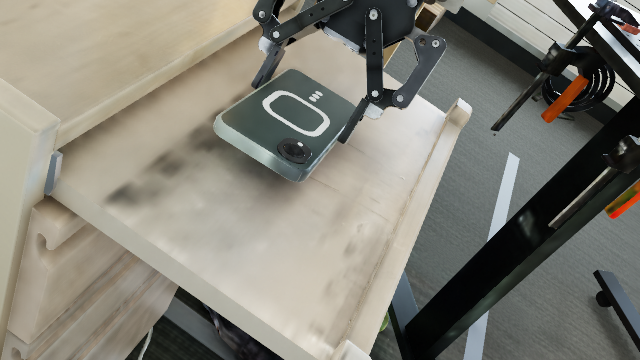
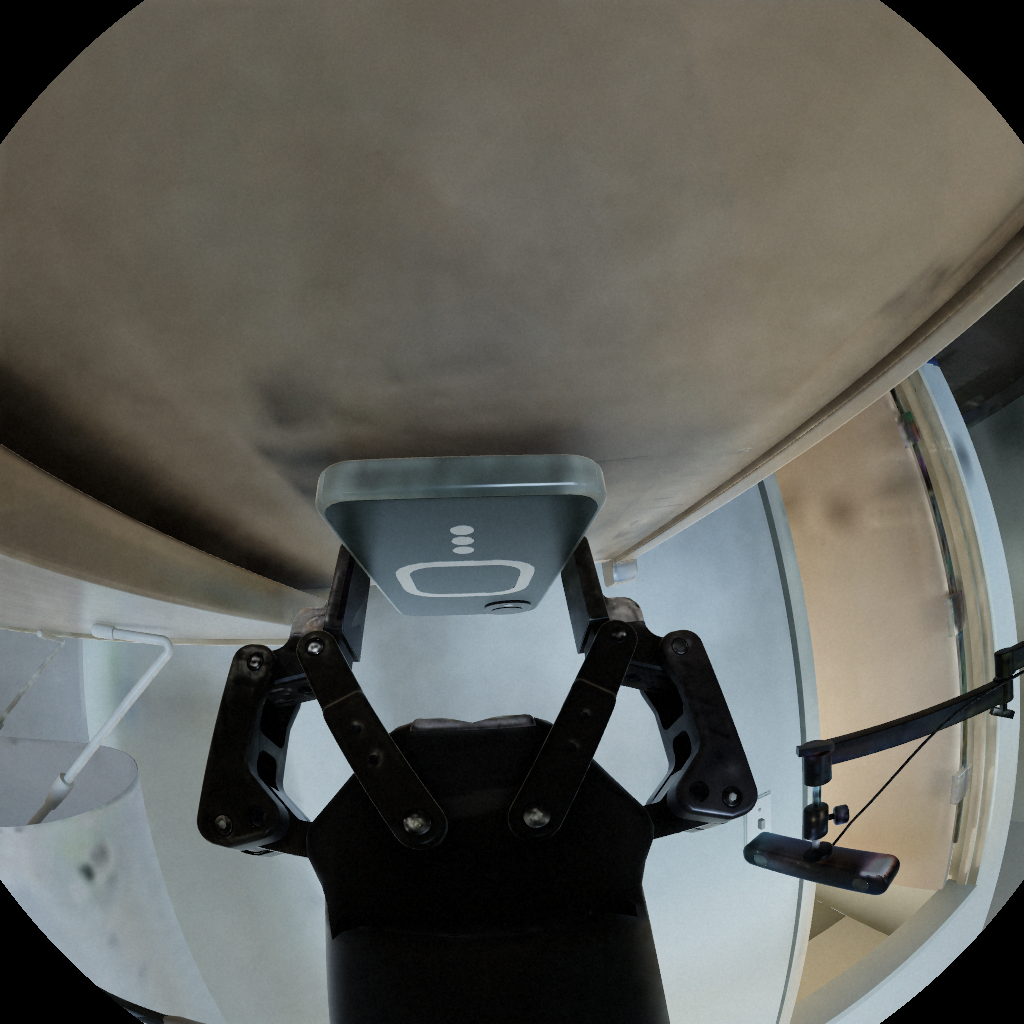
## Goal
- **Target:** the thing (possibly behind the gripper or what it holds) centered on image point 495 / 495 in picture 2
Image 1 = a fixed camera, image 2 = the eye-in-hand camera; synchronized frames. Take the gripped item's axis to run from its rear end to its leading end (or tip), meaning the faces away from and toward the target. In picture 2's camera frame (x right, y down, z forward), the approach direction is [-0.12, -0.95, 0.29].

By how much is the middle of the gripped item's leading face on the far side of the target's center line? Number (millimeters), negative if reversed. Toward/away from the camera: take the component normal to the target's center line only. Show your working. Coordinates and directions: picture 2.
Picture 2: leading end at [464, 553], target at [495, 495]
Picture 1: leading end at [292, 123], target at [307, 135]
Let g be the gap along the axis, d the offset away from picture 2's camera, and s the offset to the right in picture 2
s ≈ -13.5 mm
In picture 2 it looks 20.7 mm out along the axis: 0.94 g + 0.33 d + 0.02 s = 20.7
In picture 1 it looks 1.5 mm out along the axis: 0.82 g - 0.57 d - 0.04 s = 1.5
Solving: g = 15.2 mm, d = 20.2 mm
=> 20.2
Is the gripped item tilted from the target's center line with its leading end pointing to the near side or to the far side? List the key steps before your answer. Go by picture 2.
If it were straight, the gripped item would be seen about 78° from end-on
It's seen about 71° from end-on
Its rear end leans 78 - 71 = 7° to the near side, so its leading end points to the far side
=> far side
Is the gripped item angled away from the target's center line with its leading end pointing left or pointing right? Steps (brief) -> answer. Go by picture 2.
Leading end at [464, 553]
10 mm back along its center line: [465, 578]
If it were straight, that would be at [467, 579]
The difference has a component of 1.4 px left
At about 2.63 px/mm, that's 1.4 / 2.63 = 0.5 mm
Its rear end leans asin(0.5 / 10) = 3° that way, so its leading end points right
=> right
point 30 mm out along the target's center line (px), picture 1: [323, 107]
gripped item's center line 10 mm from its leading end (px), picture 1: [297, 113]
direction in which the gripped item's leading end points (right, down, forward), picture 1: [-0.42, 0.74, 0.52]
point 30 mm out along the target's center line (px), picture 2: [505, 580]
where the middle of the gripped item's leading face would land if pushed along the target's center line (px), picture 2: [461, 516]
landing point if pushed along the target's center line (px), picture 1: [284, 137]
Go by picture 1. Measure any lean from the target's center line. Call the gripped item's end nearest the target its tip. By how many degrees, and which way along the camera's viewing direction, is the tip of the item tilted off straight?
7° toward the camera
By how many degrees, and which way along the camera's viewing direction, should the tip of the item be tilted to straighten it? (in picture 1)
7° away from the camera
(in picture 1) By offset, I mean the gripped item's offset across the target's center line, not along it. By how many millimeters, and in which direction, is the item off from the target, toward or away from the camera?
18.9 mm toward the camera
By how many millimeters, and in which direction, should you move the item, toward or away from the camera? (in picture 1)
18.9 mm away from the camera
